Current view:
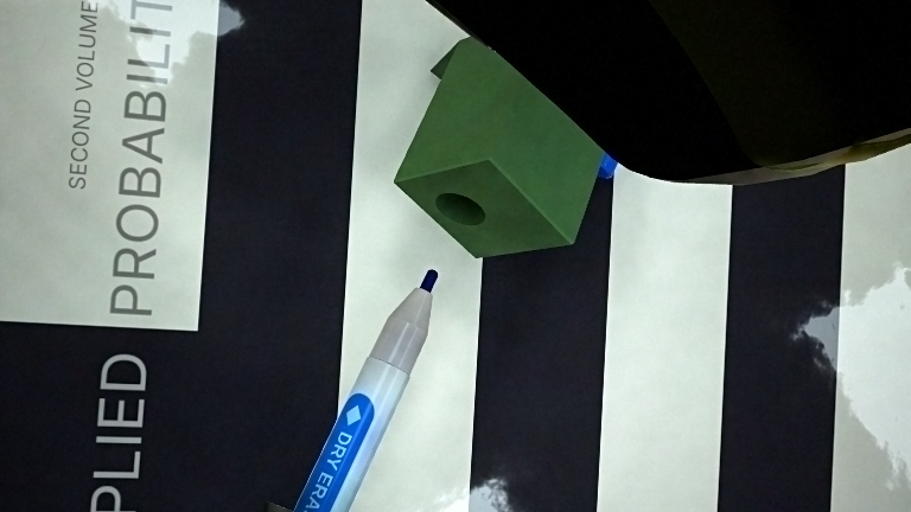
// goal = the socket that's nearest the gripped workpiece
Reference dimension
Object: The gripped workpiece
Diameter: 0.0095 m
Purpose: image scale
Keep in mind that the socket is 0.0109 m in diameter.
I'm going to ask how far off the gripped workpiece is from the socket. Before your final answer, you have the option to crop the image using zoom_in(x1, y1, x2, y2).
zoom_in(240, 150, 550, 460)
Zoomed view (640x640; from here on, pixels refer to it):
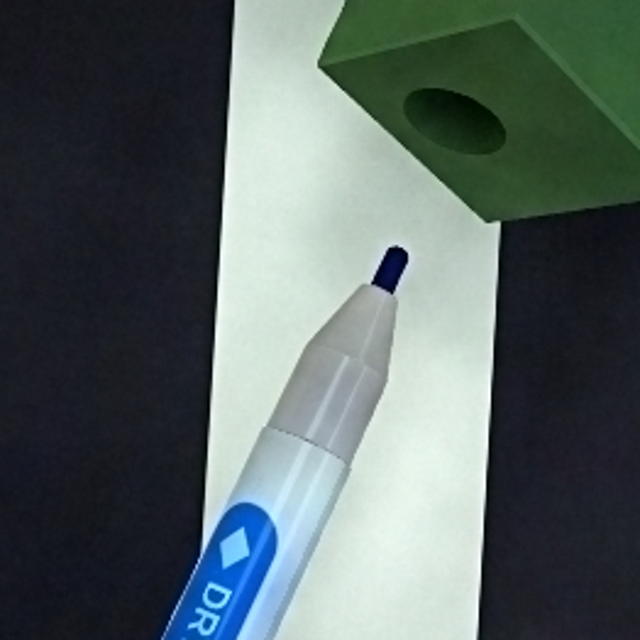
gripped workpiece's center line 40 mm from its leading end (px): (225,623)
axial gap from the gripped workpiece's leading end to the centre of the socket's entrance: 12.0 mm
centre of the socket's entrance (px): (454,122)
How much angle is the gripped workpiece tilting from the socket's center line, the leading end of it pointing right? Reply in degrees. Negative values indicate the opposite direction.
2
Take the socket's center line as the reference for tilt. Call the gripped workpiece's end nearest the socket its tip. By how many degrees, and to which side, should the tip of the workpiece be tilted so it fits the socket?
2° to the left
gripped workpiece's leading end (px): (401,248)
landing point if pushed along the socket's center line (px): (441,151)
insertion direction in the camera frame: [0.34, -0.82, 0.47]
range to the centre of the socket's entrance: 18.9 cm
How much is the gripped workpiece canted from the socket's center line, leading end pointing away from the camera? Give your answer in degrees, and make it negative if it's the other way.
-11
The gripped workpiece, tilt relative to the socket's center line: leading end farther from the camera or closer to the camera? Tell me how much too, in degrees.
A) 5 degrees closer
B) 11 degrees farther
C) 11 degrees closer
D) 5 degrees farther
C
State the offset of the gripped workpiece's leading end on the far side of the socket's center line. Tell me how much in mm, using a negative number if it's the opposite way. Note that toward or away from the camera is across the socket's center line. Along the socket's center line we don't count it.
6.4
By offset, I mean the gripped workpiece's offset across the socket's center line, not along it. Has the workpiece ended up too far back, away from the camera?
Yes
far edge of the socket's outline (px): (443,147)
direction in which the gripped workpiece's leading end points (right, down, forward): [0.40, -0.87, 0.29]
